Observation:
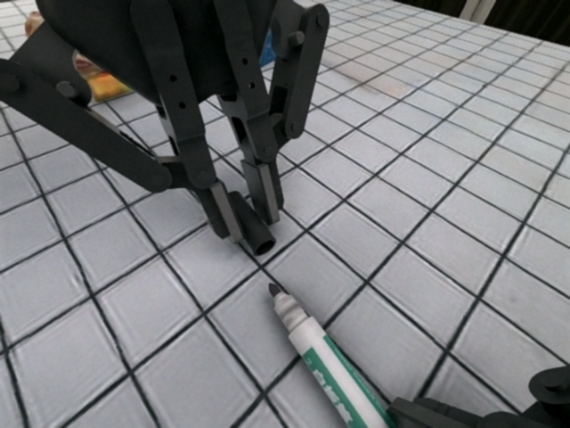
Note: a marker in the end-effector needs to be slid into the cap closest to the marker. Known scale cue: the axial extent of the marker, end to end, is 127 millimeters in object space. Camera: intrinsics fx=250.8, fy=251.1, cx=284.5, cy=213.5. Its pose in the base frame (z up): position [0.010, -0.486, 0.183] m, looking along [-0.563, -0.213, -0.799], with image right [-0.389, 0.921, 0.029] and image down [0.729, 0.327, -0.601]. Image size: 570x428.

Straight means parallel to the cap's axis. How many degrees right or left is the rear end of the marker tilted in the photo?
3.0° right.

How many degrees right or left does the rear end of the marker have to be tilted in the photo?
3.0° left.

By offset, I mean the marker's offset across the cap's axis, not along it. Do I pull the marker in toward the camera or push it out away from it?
Push it out away from the camera, 2.8 mm.

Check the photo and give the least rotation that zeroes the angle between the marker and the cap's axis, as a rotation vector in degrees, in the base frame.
[1, -1, -3]

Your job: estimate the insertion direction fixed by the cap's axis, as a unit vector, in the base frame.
[-0.55, -0.83, 0.00]

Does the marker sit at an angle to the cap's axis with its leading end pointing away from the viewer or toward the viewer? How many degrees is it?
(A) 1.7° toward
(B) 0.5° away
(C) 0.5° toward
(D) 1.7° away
A

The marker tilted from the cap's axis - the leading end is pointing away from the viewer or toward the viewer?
toward

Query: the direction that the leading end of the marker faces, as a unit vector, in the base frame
[-0.50, -0.86, 0.02]

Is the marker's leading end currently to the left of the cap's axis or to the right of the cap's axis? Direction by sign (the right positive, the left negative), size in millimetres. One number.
-8.8

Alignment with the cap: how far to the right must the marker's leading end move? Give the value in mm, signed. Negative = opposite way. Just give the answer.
8.8

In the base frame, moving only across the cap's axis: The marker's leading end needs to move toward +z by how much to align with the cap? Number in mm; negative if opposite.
-0.8
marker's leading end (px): (269, 283)
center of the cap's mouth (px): (265, 247)
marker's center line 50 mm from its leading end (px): (335, 374)
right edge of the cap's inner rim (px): (273, 241)
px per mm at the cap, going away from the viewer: 0.8
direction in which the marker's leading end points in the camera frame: [-0.60, -0.66, 0.45]
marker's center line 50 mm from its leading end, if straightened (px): (330, 379)
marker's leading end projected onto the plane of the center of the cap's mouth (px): (250, 254)
